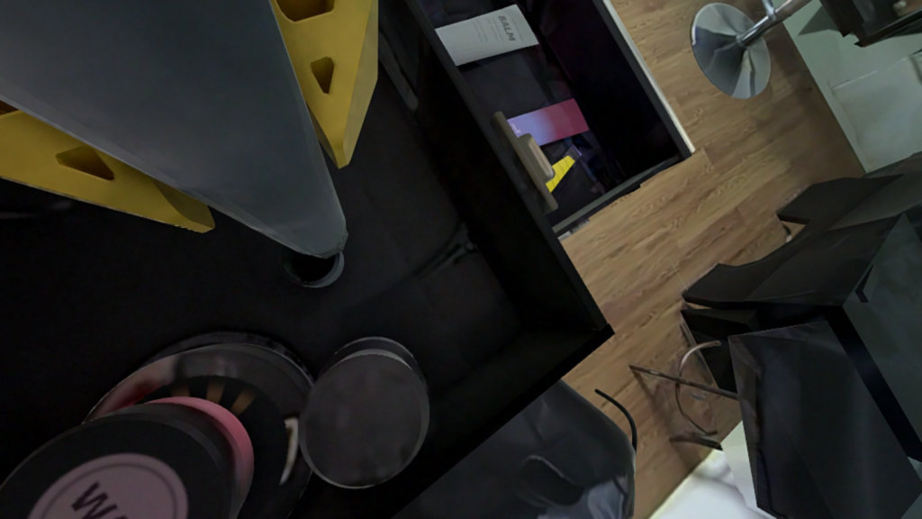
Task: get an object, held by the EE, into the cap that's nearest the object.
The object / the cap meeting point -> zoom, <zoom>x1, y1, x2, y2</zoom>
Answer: <zoom>280, 180, 430, 330</zoom>
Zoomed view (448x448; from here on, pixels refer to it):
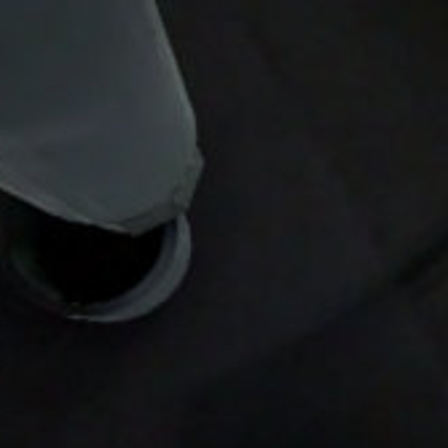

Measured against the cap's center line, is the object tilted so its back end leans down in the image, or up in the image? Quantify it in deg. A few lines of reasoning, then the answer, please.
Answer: Leading end at [129, 166]
50 mm back along its center line: [23, 51]
If it were straight, that would be at [30, 56]
The difference has a component of 4.7 px up in the image
At about 10.23 px/mm, that's 4.7 / 10.23 = 0.5 mm
Its back end leans asin(0.5 / 50) = 1° that way, so its leading end points down in the image
Answer: up, 1°

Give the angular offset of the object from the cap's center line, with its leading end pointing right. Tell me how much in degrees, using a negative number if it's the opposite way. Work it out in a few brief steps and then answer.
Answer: Leading end at [129, 166]
50 mm back along its center line: [23, 51]
If it were straight, that would be at [30, 56]
The difference has a component of 7.2 px left
At about 11.67 px/mm, that's 7.2 / 11.67 = 0.6 mm
Its back end leans asin(0.6 / 50) = 1° that way, so its leading end points right
Answer: 1

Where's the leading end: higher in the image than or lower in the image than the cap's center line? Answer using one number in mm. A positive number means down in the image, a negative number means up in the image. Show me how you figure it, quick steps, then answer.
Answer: Leading end at [129, 166], cap at [86, 231]
Gap along the axis ≈ 7.5 mm
Pushed straight in, it lands at [138, 176]
Its miss has a component of 56.9 px up in the image
Scale that way ≈ 6.44 px/mm
Offset = 56.9 / 6.44 = 8.8 mm
Answer: -8.8

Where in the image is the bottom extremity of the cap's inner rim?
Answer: [81, 304]

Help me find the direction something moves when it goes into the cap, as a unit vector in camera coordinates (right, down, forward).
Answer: [-0.24, 0.13, 0.96]

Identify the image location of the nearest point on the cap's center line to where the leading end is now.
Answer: [74, 223]

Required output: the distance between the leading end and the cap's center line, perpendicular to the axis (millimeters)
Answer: 11.2 mm
